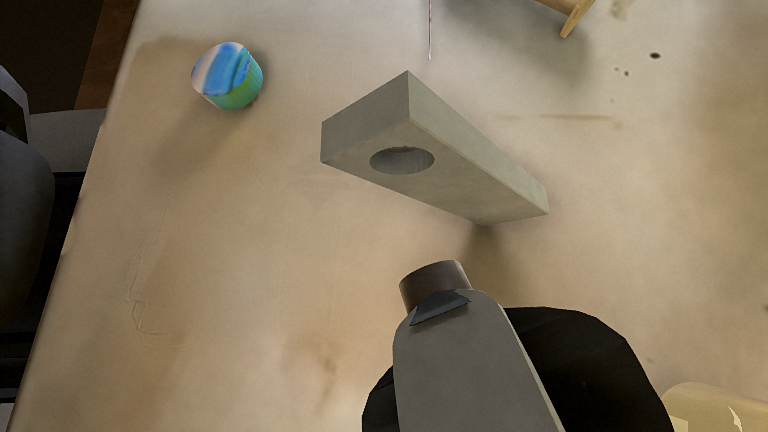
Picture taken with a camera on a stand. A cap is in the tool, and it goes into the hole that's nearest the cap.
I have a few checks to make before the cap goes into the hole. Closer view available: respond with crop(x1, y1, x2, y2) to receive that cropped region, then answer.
crop(280, 100, 510, 330)
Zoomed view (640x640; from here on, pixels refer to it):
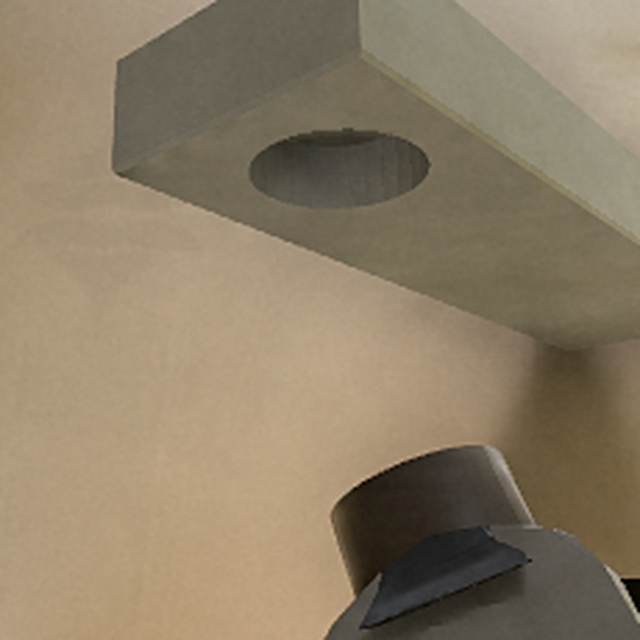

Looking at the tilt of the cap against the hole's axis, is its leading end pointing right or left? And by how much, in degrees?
Left, 18 degrees

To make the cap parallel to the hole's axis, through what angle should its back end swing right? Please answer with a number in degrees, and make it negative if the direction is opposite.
-18

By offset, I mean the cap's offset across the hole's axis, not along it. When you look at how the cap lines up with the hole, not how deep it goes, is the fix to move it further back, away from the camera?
No

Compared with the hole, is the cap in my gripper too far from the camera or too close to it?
It's too far from the camera.

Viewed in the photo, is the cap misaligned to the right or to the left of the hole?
Right

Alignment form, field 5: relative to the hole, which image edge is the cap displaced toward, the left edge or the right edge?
Right edge

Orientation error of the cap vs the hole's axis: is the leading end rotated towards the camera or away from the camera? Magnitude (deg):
Away, 14 degrees

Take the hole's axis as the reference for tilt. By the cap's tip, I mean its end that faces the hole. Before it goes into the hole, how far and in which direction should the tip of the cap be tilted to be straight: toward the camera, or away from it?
14° toward the camera
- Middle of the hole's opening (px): (338, 172)
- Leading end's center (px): (416, 489)
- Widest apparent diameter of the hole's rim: 180 px
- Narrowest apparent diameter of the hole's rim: 79 px
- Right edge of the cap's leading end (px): (501, 460)
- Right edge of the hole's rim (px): (429, 167)
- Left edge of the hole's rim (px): (248, 178)
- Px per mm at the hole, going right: 11.3
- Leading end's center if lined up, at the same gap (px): (348, 489)
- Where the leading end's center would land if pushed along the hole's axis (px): (399, 178)
